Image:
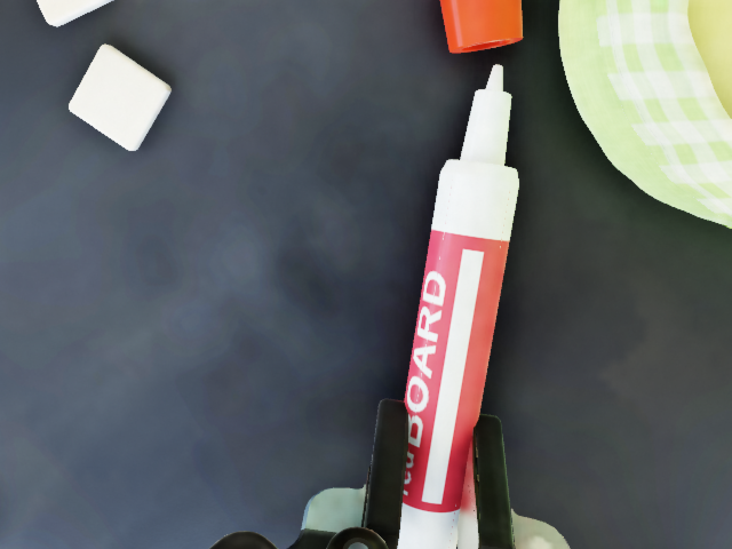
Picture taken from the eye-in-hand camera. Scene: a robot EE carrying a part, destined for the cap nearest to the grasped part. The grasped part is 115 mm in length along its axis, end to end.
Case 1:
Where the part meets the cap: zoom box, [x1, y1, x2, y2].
[390, 0, 620, 230]
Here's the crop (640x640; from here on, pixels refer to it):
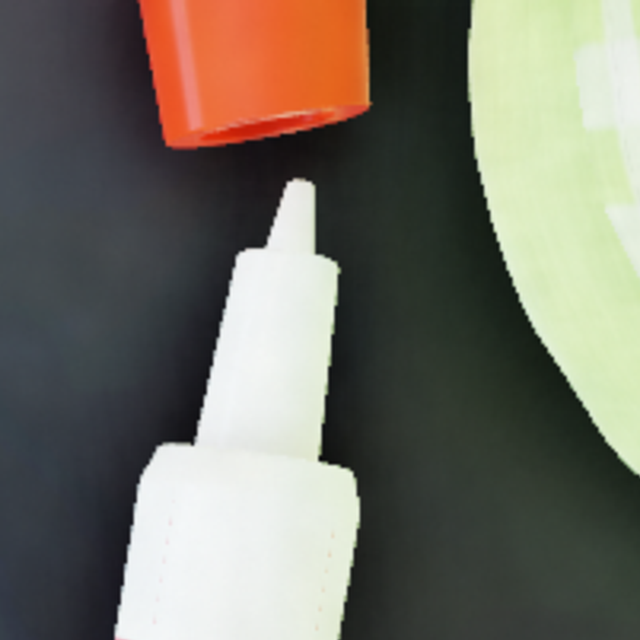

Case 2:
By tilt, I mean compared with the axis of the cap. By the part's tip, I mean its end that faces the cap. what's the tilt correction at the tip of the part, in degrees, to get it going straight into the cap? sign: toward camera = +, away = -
+9°

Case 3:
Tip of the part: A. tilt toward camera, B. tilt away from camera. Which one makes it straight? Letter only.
A

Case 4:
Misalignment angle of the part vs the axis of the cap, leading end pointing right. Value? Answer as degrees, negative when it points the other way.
16

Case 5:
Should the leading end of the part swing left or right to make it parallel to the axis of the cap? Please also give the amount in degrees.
16 deg left
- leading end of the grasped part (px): (301, 181)
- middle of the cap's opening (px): (266, 127)
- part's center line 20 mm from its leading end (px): (259, 432)
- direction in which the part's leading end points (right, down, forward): [0.14, -0.98, -0.12]
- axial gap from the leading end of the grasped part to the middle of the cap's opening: 4.6 mm
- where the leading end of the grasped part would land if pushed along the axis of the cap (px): (294, 122)
